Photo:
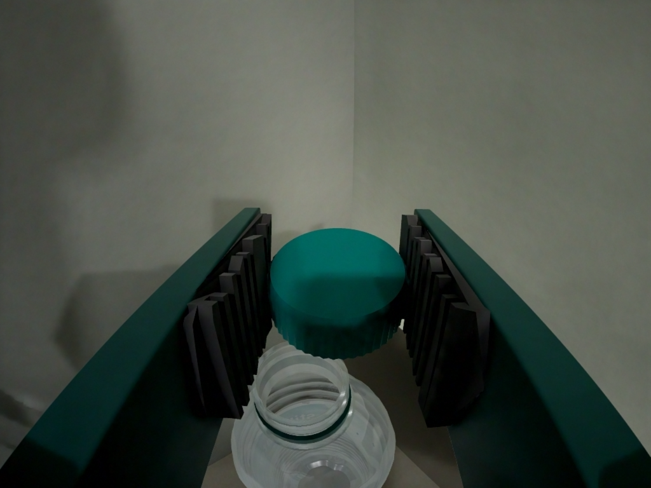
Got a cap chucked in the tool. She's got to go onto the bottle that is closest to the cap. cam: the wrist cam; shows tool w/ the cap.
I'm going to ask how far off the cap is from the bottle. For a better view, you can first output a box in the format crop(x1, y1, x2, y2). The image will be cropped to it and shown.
crop(220, 200, 480, 460)
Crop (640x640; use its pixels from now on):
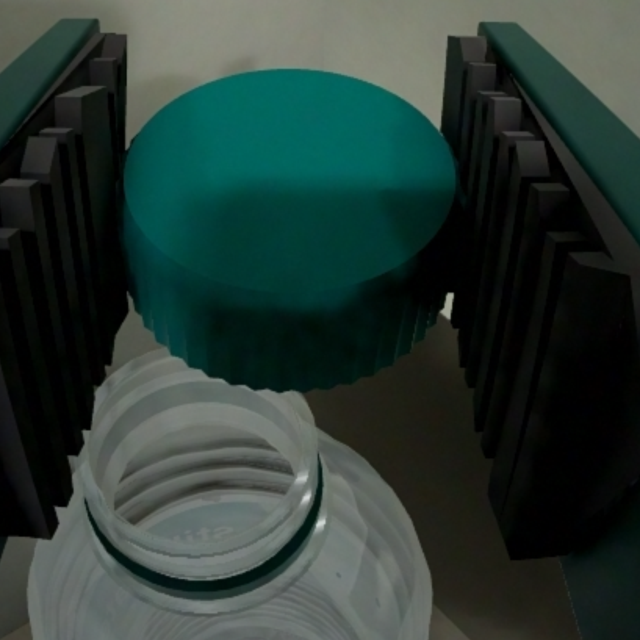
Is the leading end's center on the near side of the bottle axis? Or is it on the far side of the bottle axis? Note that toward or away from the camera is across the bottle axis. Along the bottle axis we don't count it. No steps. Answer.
far side
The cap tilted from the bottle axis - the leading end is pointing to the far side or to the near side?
near side
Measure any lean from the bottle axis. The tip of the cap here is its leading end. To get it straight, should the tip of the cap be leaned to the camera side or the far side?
Lean it 3° to the far side.
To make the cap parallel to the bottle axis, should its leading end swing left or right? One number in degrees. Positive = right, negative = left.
1
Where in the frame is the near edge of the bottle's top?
(200, 556)
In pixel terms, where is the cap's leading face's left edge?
(125, 266)
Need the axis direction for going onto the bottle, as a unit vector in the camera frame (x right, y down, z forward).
[0.02, 0.76, 0.65]
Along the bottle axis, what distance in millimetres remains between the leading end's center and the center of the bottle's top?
21.9 mm
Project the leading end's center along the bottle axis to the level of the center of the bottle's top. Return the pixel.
(288, 370)
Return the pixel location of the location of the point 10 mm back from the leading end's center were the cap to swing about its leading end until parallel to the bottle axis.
(288, 184)
